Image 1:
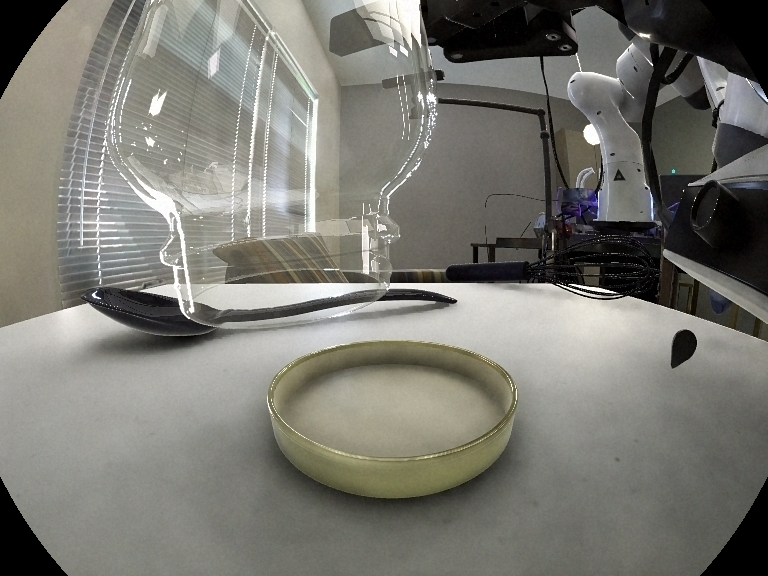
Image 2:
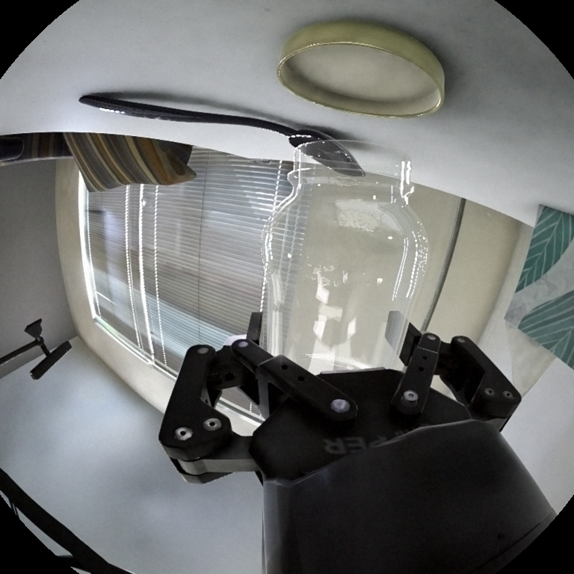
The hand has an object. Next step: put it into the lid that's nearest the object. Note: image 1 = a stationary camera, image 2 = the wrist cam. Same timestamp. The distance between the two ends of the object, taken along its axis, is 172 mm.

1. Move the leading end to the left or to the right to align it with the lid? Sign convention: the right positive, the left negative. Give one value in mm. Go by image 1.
28

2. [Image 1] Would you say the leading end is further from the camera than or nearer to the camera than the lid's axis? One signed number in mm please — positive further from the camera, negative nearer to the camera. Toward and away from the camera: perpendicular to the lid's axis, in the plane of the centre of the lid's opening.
11

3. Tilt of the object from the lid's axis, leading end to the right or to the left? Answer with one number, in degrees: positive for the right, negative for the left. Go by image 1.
1.7

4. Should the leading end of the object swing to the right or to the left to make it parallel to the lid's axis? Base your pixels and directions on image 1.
left

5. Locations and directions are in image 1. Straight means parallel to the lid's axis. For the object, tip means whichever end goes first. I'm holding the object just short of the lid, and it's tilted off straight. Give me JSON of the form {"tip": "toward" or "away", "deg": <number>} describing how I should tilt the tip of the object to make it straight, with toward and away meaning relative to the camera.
{"tip": "toward", "deg": 6.3}

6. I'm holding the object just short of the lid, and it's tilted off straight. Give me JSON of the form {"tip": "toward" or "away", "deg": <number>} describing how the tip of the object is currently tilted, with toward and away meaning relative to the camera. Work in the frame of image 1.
{"tip": "away", "deg": 6.3}
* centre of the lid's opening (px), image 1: [392, 379]
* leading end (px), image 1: [284, 290]
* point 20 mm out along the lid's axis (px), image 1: [392, 306]
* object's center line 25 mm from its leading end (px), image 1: [277, 198]
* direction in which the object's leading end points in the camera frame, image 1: [0.02, 0.96, 0.26]
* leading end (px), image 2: [352, 153]
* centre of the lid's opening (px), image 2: [359, 88]
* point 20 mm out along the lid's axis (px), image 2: [354, 131]
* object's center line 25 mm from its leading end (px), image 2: [350, 201]
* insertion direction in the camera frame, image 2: [0.14, -0.91, -0.38]
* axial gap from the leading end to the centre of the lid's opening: 23 mm
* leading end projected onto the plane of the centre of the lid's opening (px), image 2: [358, 112]
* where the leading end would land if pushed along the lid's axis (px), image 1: [291, 367]
